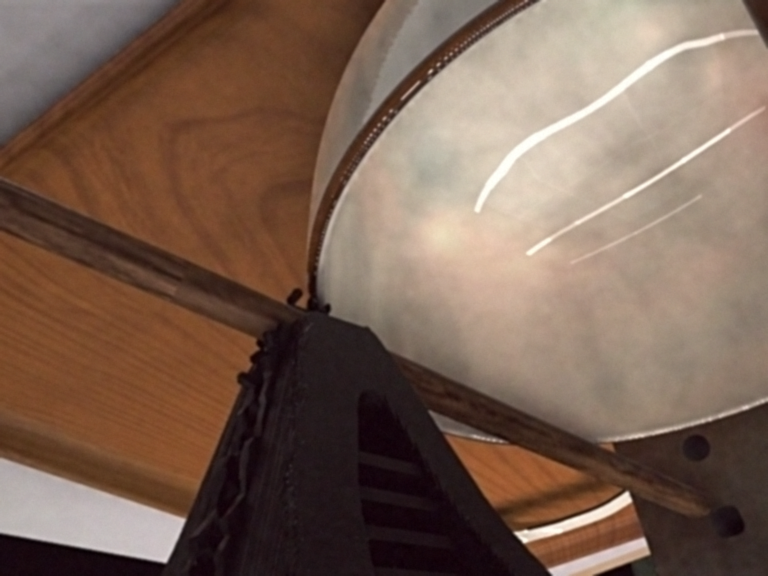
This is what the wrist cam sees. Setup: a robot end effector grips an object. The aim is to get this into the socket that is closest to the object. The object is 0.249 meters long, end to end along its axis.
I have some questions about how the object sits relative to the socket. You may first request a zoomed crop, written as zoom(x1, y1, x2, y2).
zoom(628, 436, 768, 576)
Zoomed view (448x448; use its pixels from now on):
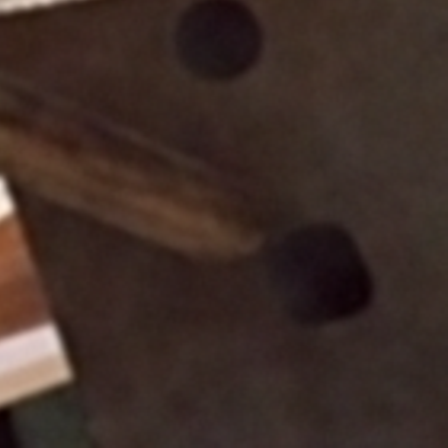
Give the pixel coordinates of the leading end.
(227, 223)
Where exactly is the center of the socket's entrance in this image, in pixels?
(317, 274)
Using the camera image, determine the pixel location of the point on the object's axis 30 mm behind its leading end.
(48, 146)
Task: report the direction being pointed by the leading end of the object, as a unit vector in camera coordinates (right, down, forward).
[0.70, 0.37, 0.61]
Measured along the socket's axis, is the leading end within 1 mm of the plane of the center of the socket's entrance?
No
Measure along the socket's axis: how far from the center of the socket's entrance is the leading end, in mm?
8 mm
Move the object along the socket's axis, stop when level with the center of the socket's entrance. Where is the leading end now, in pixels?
(262, 242)
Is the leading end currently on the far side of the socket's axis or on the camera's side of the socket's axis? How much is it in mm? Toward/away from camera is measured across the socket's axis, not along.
Far side, 5 mm
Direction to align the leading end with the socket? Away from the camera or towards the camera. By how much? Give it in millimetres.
Towards, 5 mm
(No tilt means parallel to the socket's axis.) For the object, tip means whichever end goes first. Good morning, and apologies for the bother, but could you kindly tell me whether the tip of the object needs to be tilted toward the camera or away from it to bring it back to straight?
Away
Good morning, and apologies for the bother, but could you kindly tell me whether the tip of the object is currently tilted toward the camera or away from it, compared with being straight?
Toward
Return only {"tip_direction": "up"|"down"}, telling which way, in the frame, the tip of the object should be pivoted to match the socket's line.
{"tip_direction": "down"}
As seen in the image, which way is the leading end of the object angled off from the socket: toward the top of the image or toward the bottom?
top
